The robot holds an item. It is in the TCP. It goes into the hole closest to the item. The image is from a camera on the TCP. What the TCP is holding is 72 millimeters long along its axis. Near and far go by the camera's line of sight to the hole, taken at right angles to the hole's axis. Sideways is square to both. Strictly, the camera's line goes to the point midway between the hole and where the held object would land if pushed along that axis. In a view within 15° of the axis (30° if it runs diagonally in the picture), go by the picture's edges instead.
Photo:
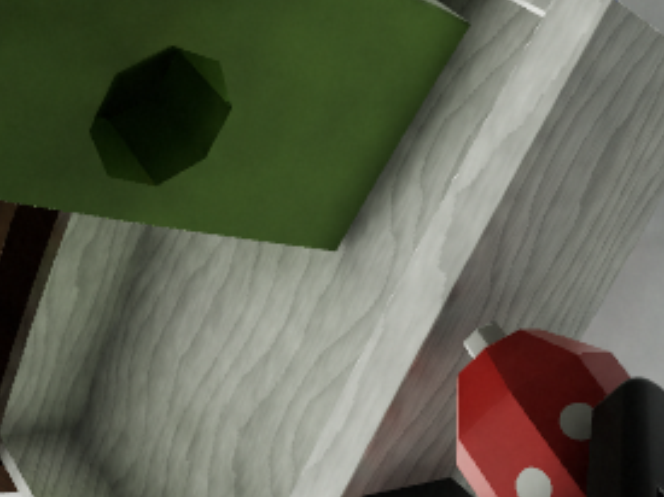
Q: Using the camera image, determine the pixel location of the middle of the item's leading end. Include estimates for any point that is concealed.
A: (480, 334)
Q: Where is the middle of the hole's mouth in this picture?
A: (162, 119)
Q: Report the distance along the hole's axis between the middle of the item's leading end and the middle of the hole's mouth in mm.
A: 55.5 mm
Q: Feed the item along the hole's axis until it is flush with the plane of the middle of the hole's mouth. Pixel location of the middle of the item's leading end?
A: (258, 117)
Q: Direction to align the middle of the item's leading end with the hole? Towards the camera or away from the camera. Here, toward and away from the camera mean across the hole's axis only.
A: towards
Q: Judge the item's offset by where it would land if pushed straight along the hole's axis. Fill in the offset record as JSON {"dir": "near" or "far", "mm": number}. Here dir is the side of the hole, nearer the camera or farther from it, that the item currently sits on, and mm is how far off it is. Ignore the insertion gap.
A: {"dir": "far", "mm": 13.7}
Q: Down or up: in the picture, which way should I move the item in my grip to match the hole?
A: down
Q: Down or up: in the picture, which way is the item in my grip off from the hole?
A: up
